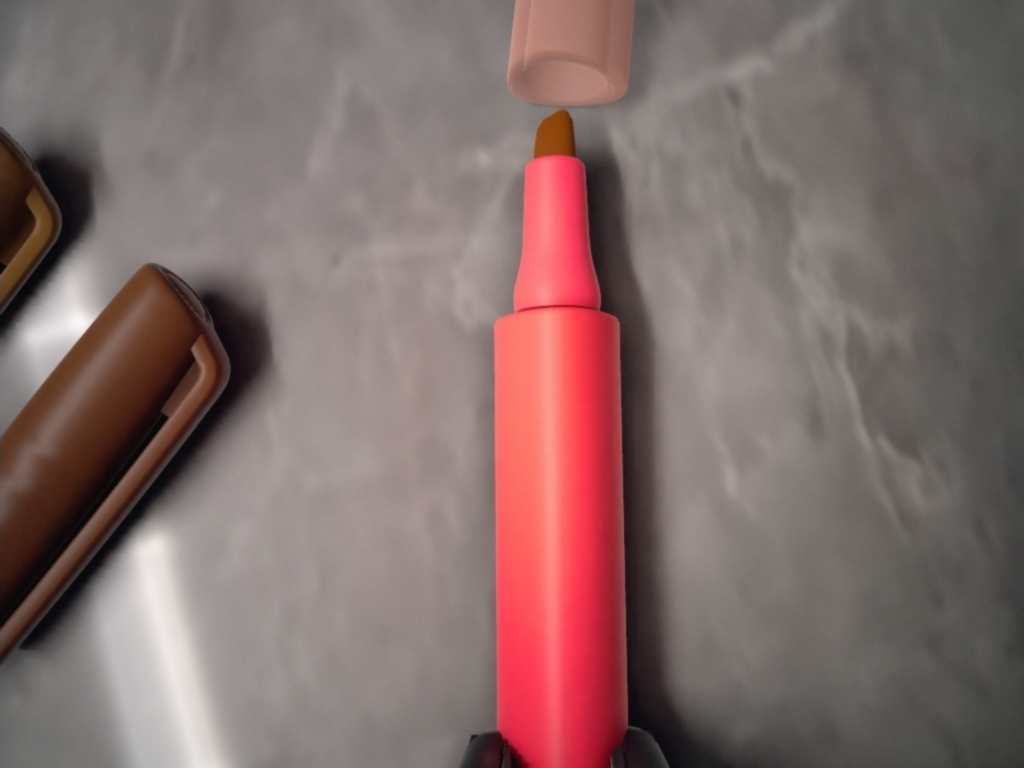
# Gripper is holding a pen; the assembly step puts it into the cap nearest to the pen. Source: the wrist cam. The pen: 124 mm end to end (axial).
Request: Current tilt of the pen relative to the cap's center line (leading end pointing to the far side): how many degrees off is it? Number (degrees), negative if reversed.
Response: 0

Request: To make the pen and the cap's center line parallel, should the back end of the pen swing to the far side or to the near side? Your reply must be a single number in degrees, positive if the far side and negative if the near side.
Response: 0

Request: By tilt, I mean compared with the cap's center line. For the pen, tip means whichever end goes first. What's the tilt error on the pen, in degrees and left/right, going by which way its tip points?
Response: 6° left

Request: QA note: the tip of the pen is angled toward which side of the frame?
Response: Left
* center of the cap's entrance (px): (564, 82)
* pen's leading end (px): (557, 109)
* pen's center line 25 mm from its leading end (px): (560, 307)
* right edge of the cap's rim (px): (606, 86)
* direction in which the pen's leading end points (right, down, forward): [-0.01, -1.00, 0.09]
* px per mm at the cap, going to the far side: 3.6
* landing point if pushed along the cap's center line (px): (561, 75)
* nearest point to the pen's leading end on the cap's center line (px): (560, 115)
